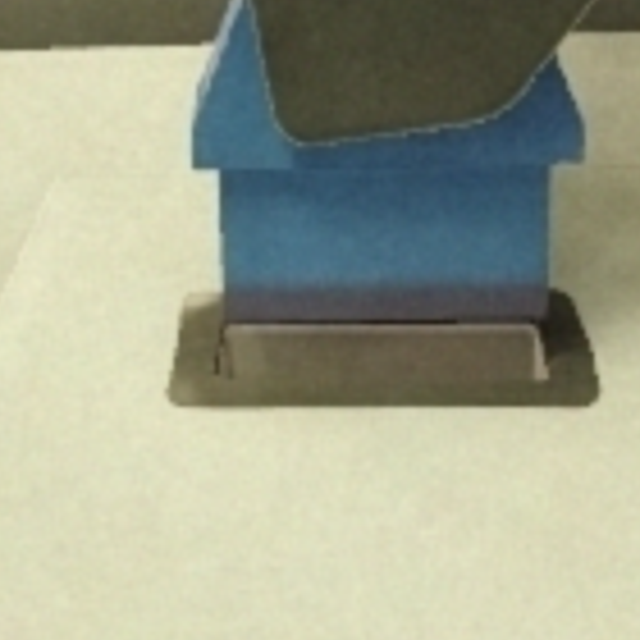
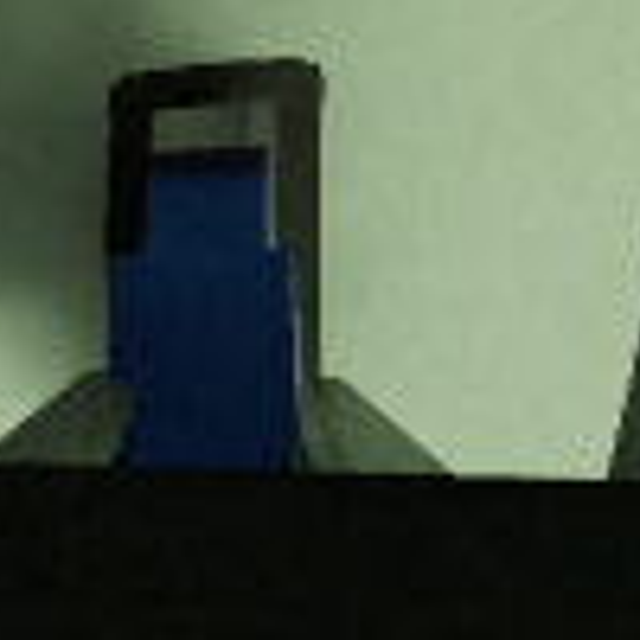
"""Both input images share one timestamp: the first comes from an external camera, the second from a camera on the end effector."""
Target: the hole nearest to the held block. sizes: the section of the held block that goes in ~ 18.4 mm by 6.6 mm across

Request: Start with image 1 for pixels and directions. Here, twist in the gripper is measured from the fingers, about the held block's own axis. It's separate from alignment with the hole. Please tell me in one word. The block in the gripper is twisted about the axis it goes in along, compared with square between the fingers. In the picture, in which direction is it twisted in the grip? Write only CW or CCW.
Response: CCW

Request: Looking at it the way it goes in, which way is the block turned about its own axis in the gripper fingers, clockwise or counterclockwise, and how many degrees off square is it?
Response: 5° counterclockwise

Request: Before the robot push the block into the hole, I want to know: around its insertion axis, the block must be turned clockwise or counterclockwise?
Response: Clockwise

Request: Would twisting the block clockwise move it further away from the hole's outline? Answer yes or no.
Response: No

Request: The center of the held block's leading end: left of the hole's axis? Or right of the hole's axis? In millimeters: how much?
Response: 0.1 mm right

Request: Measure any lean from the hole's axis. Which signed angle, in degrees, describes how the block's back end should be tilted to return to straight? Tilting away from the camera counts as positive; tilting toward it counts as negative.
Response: -9°

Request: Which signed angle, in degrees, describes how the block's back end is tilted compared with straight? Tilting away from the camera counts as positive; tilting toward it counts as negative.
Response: +9°

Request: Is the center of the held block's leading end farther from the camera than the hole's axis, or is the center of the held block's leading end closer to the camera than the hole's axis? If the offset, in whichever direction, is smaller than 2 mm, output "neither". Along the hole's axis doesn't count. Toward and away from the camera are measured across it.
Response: neither
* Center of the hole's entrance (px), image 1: x=378, y=344
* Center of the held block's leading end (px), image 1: x=378, y=297
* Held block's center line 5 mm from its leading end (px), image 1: x=378, y=217
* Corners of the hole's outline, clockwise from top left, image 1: x=223, y=311, x=536, y=309, x=554, y=381, x=211, y=381
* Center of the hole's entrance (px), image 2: x=214, y=258
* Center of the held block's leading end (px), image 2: x=219, y=299
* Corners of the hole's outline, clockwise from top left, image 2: x=150, y=110, x=281, y=98, x=276, y=403, x=148, y=417
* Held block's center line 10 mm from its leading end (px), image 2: x=215, y=443
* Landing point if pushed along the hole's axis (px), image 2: x=212, y=257
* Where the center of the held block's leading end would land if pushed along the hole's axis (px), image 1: x=380, y=343
